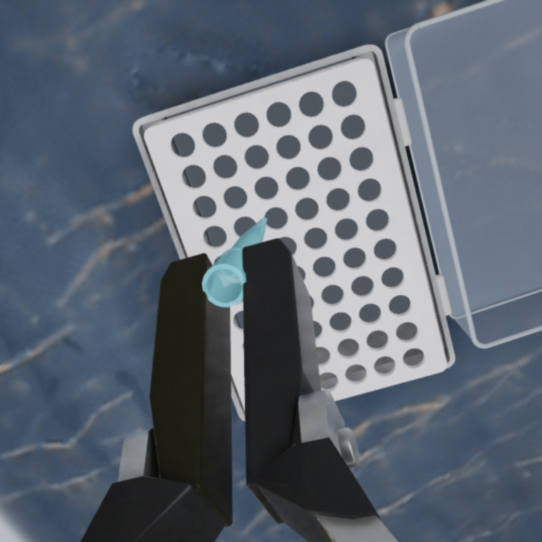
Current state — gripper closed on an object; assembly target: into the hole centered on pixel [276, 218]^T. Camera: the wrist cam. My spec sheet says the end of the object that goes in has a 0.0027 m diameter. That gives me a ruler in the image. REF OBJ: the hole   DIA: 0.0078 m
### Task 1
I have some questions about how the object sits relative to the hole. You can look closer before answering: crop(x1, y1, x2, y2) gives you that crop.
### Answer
crop(210, 170, 310, 270)
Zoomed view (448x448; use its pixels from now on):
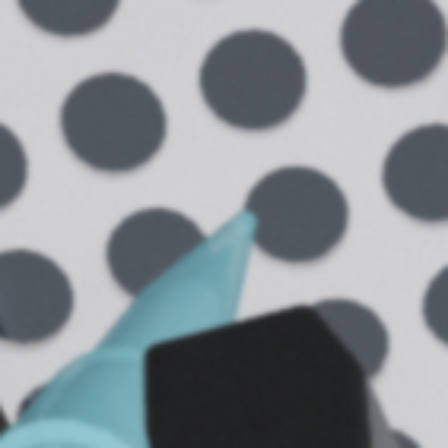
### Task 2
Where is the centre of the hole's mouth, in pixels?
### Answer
(296, 218)
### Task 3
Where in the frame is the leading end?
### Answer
(244, 222)
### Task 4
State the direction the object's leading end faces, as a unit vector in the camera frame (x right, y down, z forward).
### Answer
[0.11, -0.27, 0.96]
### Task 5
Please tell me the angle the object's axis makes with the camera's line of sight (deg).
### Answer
13
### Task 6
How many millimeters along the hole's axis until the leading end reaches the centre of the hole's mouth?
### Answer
Hard to tell when looking along the axis: probably 0 to 21 mm. A side view would settle it.
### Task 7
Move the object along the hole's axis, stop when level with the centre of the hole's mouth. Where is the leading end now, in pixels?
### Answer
(245, 181)
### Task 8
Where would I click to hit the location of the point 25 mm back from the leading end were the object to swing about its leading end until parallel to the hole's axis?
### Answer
(243, 324)
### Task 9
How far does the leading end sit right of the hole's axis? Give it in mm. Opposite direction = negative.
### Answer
-3.7
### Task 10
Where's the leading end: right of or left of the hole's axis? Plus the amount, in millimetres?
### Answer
3.7 mm left
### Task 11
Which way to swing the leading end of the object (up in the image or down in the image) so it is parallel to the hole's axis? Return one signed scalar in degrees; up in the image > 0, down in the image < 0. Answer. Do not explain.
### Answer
3
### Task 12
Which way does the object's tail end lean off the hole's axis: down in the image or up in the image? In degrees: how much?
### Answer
3 deg up
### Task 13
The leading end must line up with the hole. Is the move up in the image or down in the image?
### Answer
down
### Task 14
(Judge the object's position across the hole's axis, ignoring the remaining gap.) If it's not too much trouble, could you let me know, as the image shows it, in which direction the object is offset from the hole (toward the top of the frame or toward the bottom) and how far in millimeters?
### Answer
Toward the top of the frame, 2.8 mm
